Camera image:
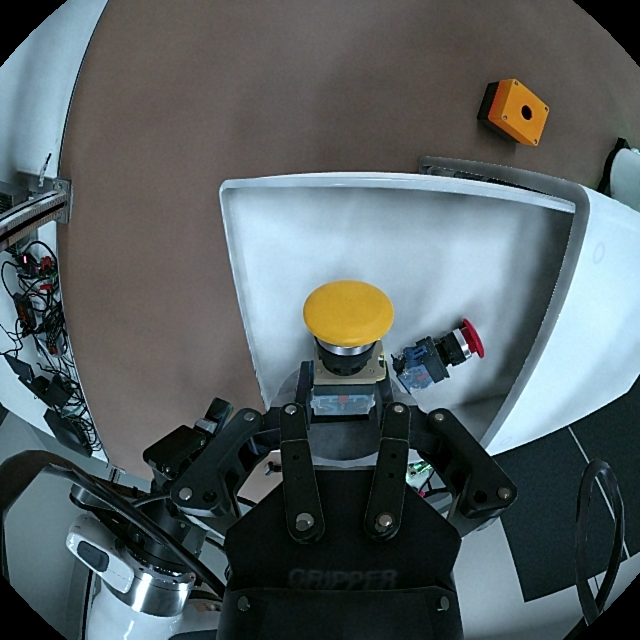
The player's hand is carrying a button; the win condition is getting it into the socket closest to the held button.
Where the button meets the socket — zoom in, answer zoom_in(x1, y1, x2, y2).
zoom_in(210, 240, 440, 470)
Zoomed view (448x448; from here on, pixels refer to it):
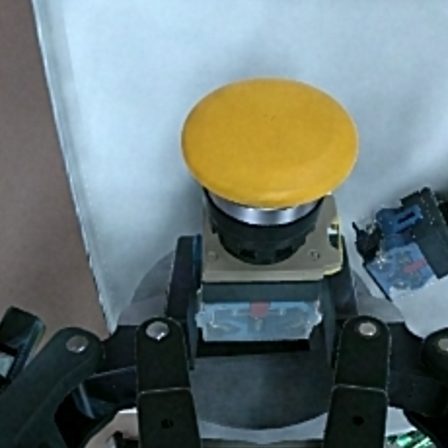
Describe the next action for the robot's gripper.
Tilt the button's tail end 9 degrees farther from the camera, pivoting on its leading end. Roll it 4 degrees counterclockwise, as seen from its tail end. Then push it straight in.
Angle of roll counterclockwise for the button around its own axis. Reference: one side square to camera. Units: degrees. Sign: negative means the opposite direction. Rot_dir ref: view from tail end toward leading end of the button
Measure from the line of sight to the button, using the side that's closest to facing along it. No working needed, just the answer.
+6
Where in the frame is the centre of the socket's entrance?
[254, 314]
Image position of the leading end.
[254, 305]
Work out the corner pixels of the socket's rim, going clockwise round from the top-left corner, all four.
[192, 282], [306, 275], [323, 349], [195, 357]
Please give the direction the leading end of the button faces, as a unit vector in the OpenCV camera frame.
[0.02, 0.71, 0.71]
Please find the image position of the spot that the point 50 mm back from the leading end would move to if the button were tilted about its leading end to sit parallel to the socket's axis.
[262, 185]
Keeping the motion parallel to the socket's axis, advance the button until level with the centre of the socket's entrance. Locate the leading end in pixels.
[253, 313]
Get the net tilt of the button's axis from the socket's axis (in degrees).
9 degrees
